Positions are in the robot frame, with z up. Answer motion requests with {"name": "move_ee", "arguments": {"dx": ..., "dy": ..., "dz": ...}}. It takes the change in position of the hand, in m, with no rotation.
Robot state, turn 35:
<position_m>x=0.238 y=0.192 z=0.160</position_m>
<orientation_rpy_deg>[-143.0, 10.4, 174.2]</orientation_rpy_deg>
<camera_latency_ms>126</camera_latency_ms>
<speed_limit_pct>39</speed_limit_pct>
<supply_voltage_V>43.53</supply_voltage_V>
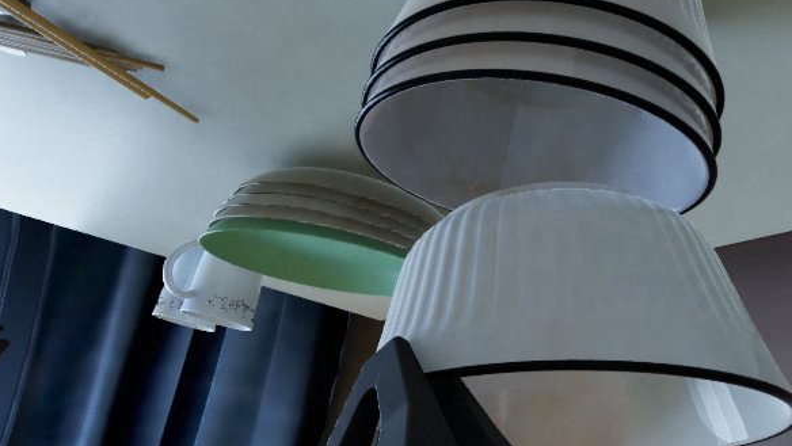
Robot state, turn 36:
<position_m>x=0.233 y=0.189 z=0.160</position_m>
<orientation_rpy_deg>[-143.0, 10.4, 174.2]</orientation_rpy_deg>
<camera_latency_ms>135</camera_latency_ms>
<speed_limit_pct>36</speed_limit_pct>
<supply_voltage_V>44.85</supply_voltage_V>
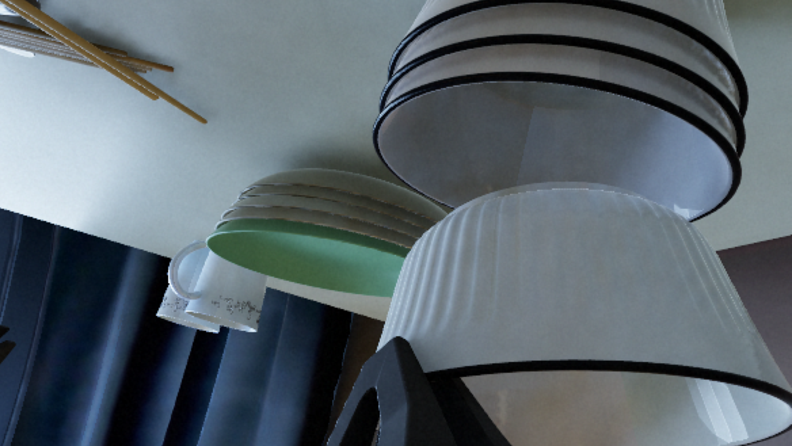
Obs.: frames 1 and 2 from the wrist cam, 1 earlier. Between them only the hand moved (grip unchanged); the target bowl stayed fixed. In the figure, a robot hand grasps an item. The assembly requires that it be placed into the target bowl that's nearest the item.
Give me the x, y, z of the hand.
x=0.233 y=0.189 z=0.160

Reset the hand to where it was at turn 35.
{"name": "move_ee", "arguments": {"dx": 0.005, "dy": 0.003, "dz": 0.000}}

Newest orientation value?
[-143.0, 10.4, 174.2]

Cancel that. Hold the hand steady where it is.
{"name": "move_ee", "arguments": {"dx": 0.000, "dy": 0.000, "dz": 0.000}}

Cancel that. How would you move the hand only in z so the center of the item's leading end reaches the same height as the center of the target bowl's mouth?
{"name": "move_ee", "arguments": {"dx": 0.000, "dy": 0.000, "dz": -0.022}}
